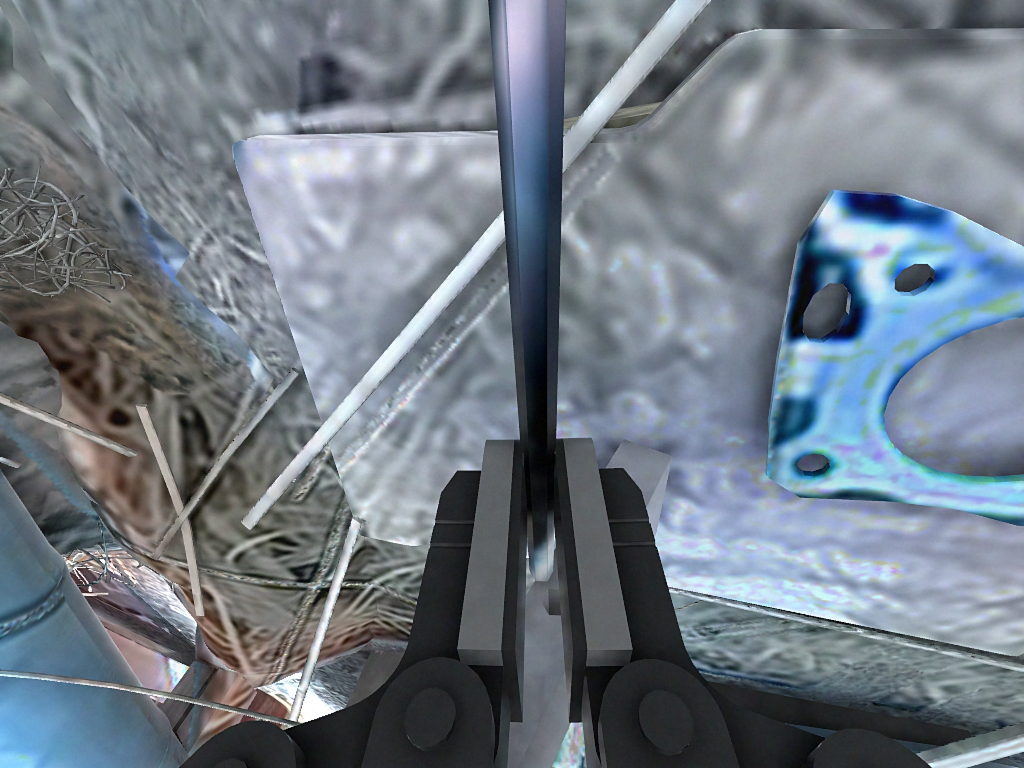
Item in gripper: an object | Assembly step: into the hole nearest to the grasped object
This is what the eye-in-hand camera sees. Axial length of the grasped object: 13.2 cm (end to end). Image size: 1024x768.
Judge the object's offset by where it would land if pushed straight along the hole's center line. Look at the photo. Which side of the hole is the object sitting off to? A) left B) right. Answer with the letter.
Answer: A

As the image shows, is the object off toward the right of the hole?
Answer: No

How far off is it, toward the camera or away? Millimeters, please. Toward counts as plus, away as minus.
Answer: -7.3 mm

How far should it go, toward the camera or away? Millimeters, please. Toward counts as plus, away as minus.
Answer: +7.3 mm

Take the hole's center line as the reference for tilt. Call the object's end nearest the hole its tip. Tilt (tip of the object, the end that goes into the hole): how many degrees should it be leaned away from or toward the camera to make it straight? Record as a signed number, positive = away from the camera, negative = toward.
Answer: -9.9°

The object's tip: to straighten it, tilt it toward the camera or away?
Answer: Toward, by 9.9°.
